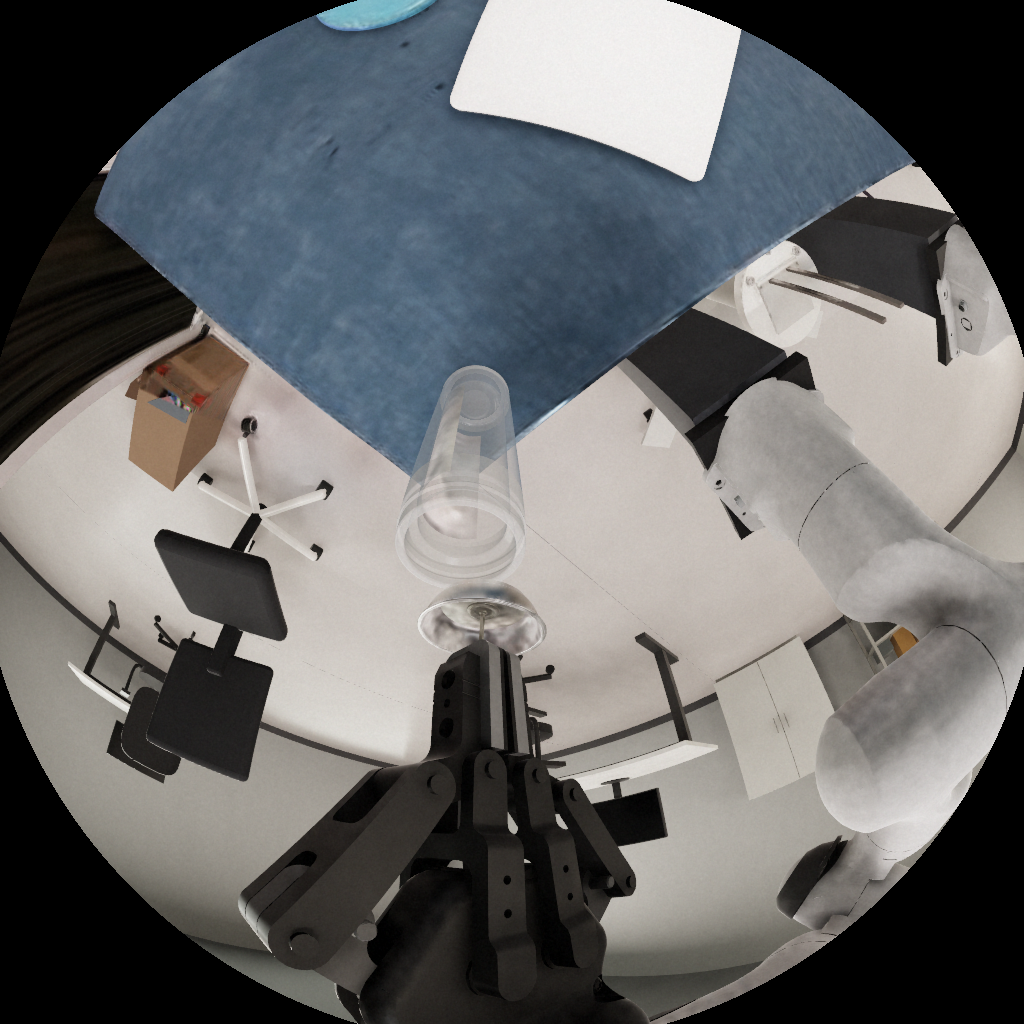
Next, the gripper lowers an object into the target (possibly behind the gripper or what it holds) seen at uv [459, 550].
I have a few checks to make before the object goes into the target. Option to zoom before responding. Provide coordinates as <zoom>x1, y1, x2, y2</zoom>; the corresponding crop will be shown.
<zoom>360, 430, 620, 690</zoom>
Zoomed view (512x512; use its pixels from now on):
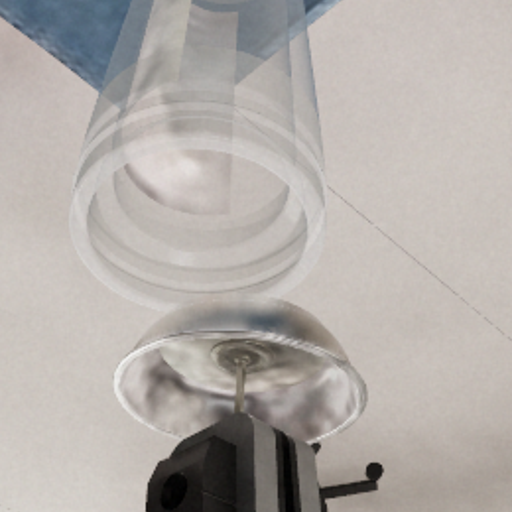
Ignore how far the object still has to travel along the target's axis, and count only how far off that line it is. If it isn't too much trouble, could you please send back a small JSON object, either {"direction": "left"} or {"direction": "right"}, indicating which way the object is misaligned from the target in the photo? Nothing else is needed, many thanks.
{"direction": "right"}
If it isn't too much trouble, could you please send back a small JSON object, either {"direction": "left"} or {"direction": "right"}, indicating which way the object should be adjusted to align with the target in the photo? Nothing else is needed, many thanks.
{"direction": "left"}
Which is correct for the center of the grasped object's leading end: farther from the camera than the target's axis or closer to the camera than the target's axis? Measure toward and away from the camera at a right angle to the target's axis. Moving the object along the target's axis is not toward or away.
closer
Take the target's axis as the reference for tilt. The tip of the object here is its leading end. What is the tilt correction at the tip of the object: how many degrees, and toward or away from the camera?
4° away from the camera
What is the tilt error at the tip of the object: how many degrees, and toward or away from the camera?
4° toward the camera
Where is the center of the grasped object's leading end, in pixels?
(243, 335)
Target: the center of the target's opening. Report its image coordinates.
(196, 237)
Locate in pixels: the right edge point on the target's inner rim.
(309, 241)
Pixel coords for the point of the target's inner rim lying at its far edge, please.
(197, 308)
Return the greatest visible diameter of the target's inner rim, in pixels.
223
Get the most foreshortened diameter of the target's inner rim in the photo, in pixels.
155
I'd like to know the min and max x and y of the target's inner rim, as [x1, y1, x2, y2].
[85, 150, 309, 307]
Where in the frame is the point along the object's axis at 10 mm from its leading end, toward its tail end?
(240, 379)
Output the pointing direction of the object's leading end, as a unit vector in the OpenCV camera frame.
[0.01, -0.69, 0.73]
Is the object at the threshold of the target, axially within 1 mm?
no
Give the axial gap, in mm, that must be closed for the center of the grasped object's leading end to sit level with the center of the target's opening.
34 mm
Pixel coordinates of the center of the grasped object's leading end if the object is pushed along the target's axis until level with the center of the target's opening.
(242, 214)
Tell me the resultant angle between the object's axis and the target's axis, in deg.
5
